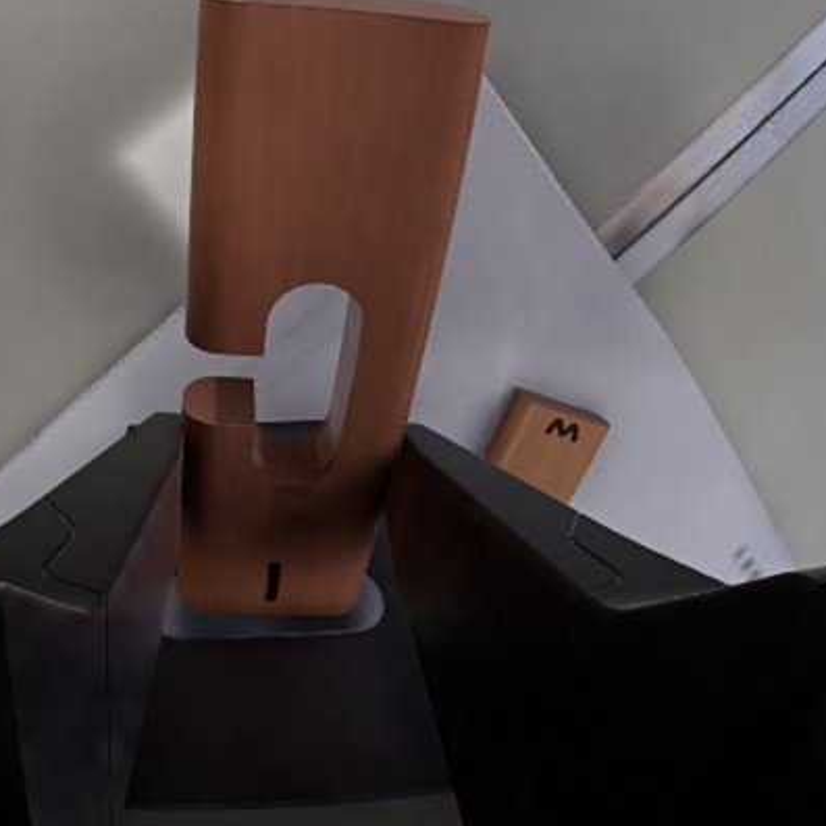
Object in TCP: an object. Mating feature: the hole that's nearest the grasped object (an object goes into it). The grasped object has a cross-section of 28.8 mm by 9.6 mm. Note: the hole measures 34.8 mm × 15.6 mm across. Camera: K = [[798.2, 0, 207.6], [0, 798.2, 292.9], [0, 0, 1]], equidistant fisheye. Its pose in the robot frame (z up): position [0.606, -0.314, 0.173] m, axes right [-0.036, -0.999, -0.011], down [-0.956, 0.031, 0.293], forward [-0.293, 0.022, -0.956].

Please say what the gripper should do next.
Swing the object's rear end 5° left and 15° away from the camera, pivoting on its leading end. Then slide it straight in.
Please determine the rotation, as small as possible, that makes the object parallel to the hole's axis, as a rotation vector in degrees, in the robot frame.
[0, 15, 5]
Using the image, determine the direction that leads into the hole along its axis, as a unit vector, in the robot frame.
[-1.00, 0.01, 0.00]
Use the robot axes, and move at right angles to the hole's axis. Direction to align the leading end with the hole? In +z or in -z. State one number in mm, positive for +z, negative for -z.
-2
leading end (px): (267, 590)
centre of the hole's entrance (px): (267, 603)
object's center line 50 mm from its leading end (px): (307, 333)
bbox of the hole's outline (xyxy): [159, 572, 374, 635]
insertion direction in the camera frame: [0.03, 0.96, 0.29]
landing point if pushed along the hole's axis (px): (266, 609)
